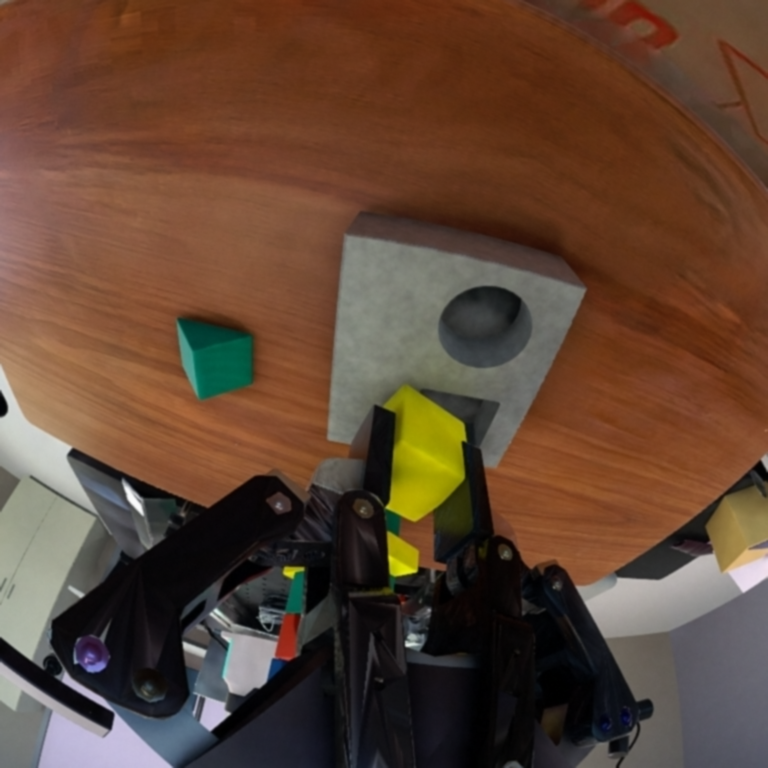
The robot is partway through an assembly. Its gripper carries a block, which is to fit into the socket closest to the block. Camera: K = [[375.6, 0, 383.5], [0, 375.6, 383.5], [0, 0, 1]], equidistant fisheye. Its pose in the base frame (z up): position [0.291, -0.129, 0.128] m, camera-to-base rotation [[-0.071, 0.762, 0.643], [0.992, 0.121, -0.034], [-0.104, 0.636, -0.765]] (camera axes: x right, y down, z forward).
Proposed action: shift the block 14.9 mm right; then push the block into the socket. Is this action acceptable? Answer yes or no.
No. Tilt the block's rear end 6 degrees away from the camera, pivoting on its leading end. Twist it 27 degrees counterclockwise, as seen from its rear end. Then make that move, and push it straight in.

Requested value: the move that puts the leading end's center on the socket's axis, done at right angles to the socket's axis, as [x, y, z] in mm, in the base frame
[-1.8, 14.8, 0.0]

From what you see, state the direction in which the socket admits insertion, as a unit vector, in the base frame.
[0.00, 0.00, -1.00]

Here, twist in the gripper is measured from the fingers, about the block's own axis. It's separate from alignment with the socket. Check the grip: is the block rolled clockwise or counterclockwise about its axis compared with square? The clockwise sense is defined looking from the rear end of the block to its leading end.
Clockwise

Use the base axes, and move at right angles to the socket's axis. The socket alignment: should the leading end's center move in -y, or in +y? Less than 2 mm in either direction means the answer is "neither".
+y

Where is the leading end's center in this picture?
(410, 427)

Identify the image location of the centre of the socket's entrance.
(450, 424)

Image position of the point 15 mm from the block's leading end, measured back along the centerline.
(409, 455)

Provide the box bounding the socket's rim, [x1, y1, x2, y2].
[404, 387, 501, 455]

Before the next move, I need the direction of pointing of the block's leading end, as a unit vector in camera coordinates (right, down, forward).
[0.08, -0.55, 0.83]

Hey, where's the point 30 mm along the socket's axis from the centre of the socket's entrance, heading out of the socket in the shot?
(452, 490)

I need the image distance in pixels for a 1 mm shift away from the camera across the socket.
1.9

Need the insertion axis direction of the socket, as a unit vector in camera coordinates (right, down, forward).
[0.10, -0.64, 0.76]

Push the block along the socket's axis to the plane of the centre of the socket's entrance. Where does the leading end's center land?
(411, 423)
